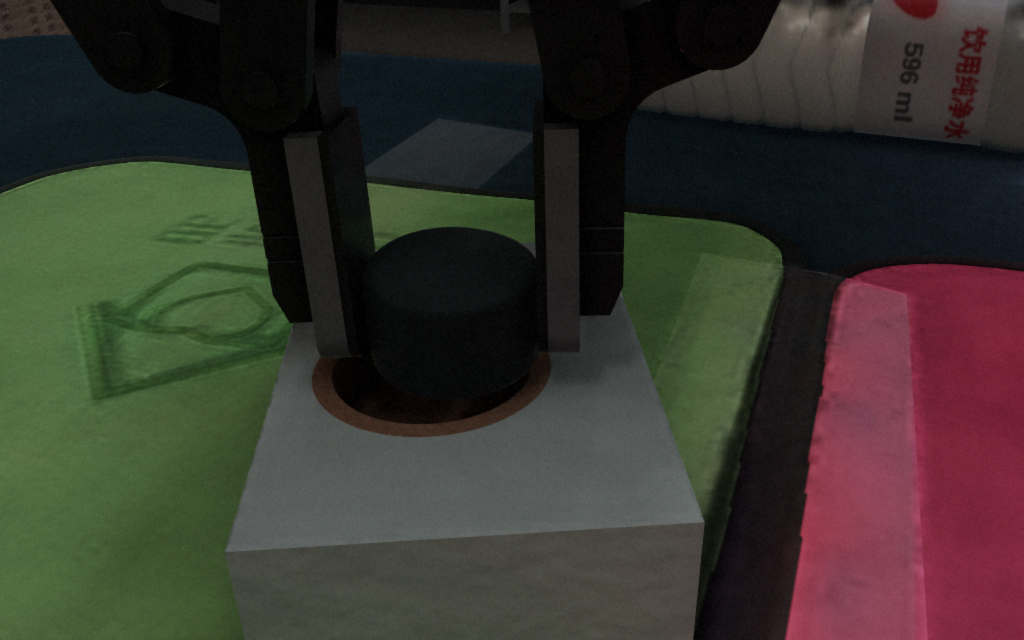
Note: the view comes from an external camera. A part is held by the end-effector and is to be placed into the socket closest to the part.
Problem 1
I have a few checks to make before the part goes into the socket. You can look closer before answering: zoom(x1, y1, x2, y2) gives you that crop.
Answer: zoom(280, 110, 740, 570)
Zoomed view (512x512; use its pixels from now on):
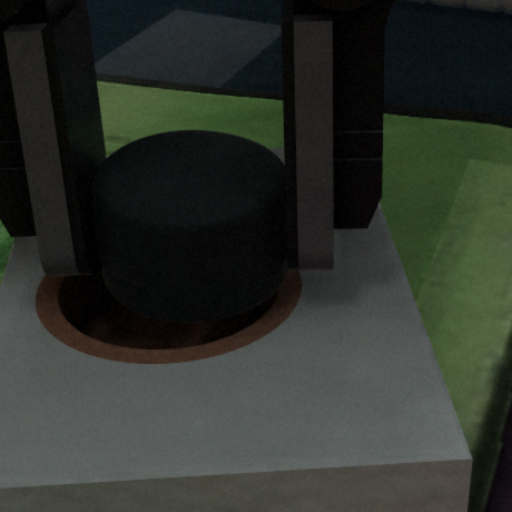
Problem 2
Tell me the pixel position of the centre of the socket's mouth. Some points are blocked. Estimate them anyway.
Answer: (169, 285)
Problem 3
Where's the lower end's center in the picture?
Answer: (197, 268)
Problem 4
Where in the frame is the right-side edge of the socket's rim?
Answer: (279, 277)
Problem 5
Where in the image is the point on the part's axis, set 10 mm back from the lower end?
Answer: (193, 214)
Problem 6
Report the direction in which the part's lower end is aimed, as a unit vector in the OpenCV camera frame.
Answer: [0.03, 0.83, 0.55]
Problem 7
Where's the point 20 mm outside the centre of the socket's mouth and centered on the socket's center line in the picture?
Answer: (160, 172)
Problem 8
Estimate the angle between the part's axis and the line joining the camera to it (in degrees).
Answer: 55
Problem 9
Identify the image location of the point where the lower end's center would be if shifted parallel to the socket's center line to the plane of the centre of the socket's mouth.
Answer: (198, 287)
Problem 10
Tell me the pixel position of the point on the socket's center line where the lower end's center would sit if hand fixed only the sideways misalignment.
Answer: (168, 266)
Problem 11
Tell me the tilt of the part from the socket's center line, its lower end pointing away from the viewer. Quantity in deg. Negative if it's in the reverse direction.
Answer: +4
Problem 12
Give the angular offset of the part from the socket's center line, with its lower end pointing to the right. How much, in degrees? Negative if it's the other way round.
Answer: +1
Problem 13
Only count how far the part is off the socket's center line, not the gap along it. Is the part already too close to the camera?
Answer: Yes
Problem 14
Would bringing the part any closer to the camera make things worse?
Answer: Yes
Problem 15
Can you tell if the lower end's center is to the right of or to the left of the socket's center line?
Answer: right
